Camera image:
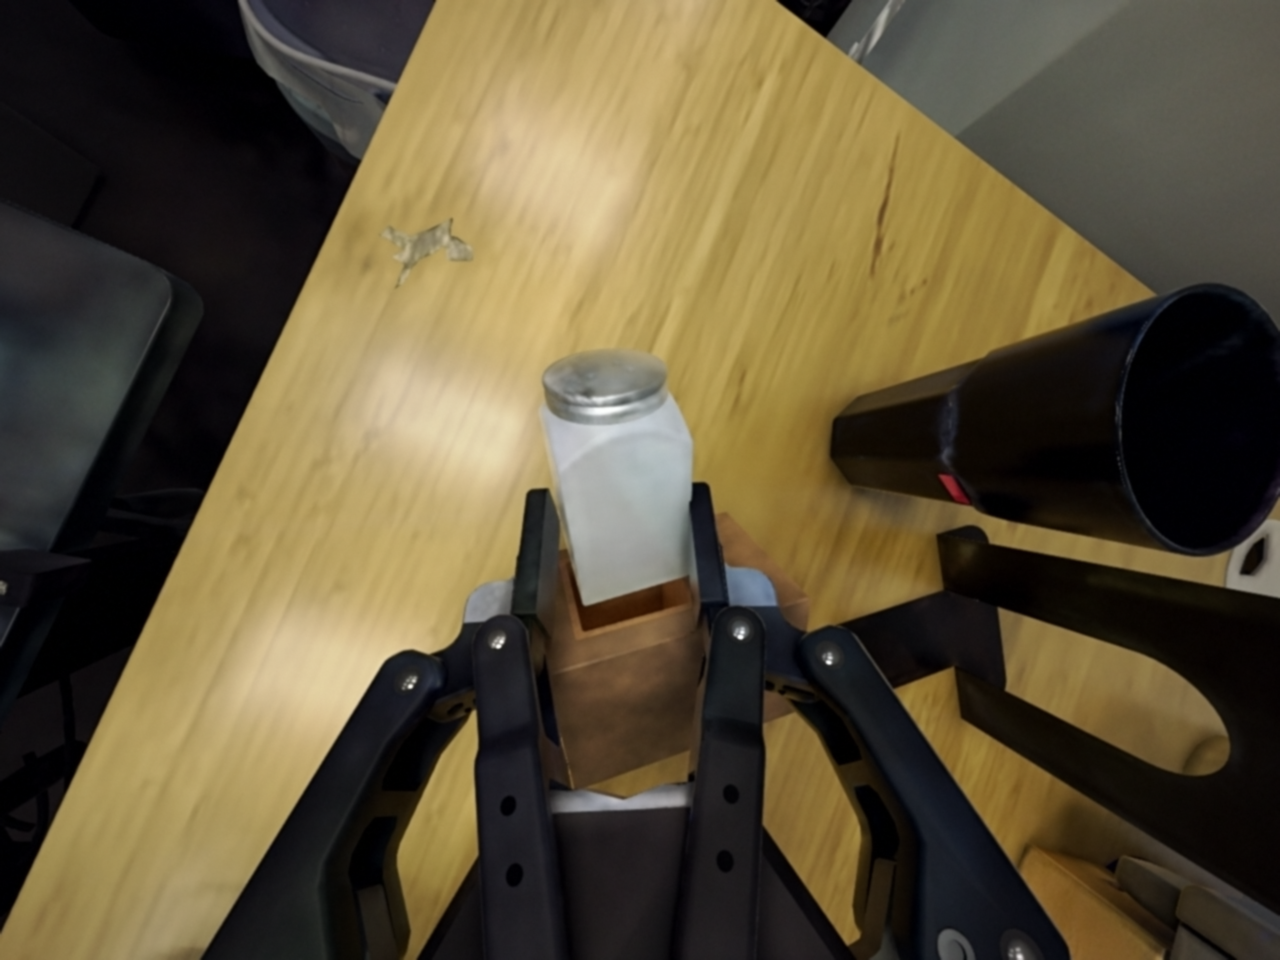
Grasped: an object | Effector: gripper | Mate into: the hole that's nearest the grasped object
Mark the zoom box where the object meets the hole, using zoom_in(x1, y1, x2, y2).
zoom_in(420, 250, 860, 690)
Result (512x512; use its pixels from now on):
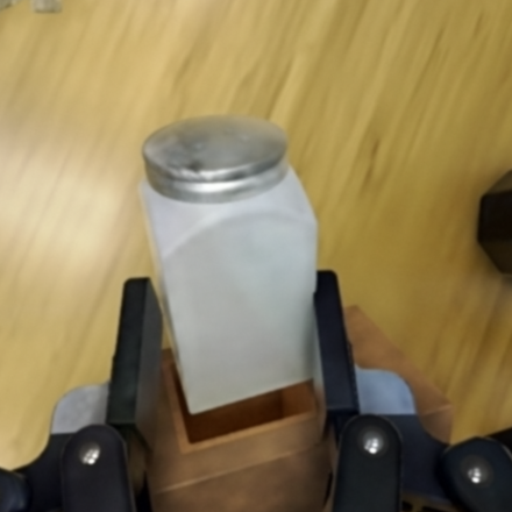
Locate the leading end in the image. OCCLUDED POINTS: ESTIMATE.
(235,354)
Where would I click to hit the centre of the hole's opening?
(239,384)
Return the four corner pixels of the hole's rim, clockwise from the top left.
(169,363), (277,338), (320,408), (189,444)
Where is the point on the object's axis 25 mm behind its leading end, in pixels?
(229,286)
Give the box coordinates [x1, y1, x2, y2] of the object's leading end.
[166, 304, 314, 416]
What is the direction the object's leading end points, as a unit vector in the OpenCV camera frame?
[0.05, 0.81, 0.59]
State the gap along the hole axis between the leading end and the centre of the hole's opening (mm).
9
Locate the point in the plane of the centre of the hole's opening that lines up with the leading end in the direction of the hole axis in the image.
(238,379)
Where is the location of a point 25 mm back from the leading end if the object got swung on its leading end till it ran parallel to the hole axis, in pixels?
(227,278)
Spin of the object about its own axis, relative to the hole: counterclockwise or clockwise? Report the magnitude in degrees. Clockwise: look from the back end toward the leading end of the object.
1° counterclockwise
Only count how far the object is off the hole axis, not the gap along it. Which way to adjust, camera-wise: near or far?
Near.
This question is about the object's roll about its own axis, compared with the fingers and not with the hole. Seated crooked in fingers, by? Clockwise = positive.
-17°
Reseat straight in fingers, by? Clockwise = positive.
+17°
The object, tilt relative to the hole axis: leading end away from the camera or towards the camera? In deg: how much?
9° away
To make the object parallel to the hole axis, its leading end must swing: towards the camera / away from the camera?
towards
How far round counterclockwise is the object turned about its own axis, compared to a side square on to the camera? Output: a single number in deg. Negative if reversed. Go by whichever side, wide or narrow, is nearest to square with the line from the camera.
13
